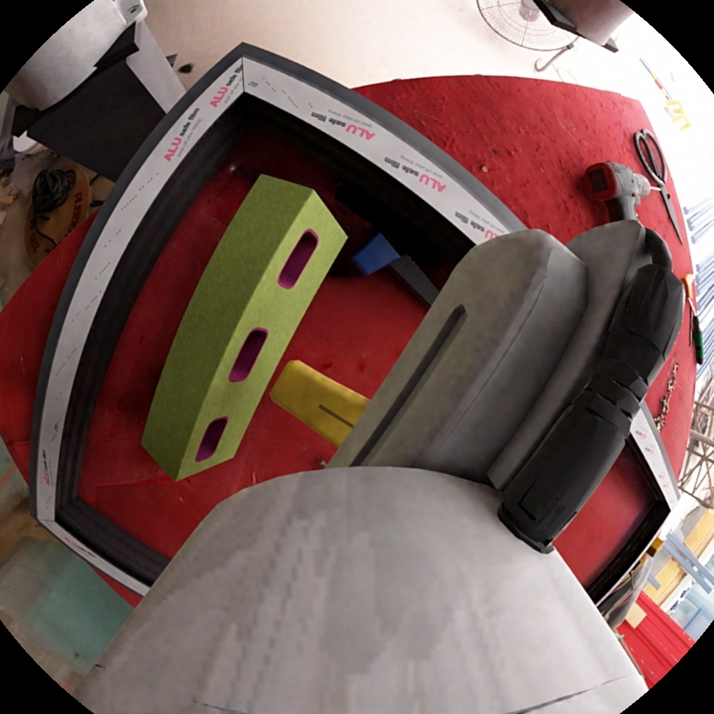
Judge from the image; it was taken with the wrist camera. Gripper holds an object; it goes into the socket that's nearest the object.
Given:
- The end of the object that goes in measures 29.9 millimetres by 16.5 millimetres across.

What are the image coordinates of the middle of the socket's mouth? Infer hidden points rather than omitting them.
[248, 355]
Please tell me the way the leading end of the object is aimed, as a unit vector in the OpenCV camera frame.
[-0.85, -0.53, 0.02]
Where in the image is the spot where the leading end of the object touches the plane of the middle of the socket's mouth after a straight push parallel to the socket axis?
[250, 356]
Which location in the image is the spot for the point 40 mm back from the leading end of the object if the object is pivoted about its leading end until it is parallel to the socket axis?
[338, 415]
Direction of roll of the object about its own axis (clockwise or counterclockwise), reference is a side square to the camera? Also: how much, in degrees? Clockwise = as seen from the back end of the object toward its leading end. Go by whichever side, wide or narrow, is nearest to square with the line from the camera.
Counterclockwise, 11°
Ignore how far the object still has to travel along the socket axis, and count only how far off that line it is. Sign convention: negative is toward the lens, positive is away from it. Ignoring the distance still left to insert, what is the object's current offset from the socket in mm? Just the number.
2.6
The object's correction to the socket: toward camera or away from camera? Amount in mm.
Toward camera, 2.6 mm.
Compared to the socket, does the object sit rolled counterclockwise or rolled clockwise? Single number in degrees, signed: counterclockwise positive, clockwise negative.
-6
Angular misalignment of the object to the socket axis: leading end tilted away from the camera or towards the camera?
Towards
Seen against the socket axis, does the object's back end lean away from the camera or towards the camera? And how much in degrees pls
Away, 12°
